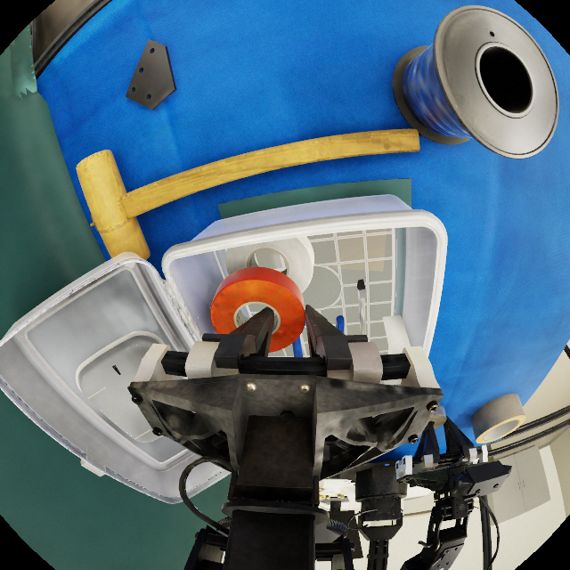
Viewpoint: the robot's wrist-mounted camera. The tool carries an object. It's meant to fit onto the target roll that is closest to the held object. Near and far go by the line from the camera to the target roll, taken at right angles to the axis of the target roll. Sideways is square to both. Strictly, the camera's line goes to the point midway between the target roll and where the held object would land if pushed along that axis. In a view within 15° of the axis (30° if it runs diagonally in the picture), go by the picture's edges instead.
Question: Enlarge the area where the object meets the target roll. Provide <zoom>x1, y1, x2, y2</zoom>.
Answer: <zoom>150, 200, 370, 420</zoom>
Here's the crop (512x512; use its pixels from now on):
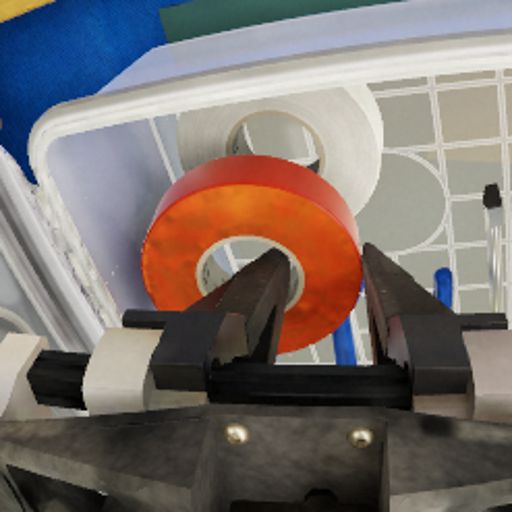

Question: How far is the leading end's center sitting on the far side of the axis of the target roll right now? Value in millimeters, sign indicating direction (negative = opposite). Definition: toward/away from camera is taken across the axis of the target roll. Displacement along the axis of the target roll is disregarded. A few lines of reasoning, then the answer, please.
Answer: Leading end at (254, 246), target roll at (274, 156)
Gap along the axis ≈ 17.7 mm
Pushed straight on, it lands at (265, 217)
Its miss has a component of 60.0 px away from the camera
Scale that way ≈ 2.25 px/mm
Offset = 60.0 / 2.25 = 26.7 mm
Final answer: 26.7

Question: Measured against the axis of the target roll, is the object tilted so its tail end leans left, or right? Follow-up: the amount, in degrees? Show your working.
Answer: Leading end at (254, 246)
10 mm back along its center line: (252, 264)
If it were straight, that would be at (247, 264)
The difference has a component of 3.9 px right
At about 2.95 px/mm, that's 3.9 / 2.95 = 1.3 mm
Its tail end leans asin(1.3 / 10) = 7° that way, so its leading end points left
Final answer: Right, 7°

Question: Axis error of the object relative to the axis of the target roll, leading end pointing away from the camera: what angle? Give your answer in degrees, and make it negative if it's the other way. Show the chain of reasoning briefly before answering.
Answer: If it were straight, the object would be seen about 42° from end-on
It's seen about 37° from end-on
Its tail end leans 42 - 37 = 5° toward the camera, so its leading end points away from the camera
Final answer: 5
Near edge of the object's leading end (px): (288, 159)
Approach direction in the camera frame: [0.16, -0.55, 0.82]
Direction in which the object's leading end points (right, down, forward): [0.00, -0.52, 0.85]
